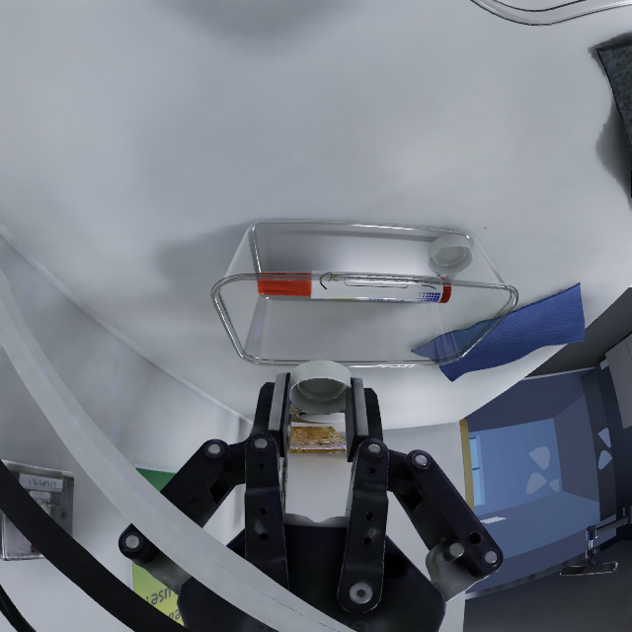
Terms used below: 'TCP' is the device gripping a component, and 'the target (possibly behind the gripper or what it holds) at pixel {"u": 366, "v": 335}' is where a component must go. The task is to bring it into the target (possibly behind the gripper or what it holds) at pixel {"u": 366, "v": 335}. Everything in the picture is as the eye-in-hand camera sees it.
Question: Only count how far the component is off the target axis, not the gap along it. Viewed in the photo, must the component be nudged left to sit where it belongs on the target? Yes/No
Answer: No

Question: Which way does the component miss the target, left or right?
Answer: left

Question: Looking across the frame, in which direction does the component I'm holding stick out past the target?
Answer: To the left.

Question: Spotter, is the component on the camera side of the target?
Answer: Yes

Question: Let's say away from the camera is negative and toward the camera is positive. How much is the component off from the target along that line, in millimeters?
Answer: +16 mm

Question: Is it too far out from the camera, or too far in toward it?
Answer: Too far in toward the camera, 16 mm.

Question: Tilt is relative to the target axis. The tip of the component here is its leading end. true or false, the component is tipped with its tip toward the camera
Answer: false
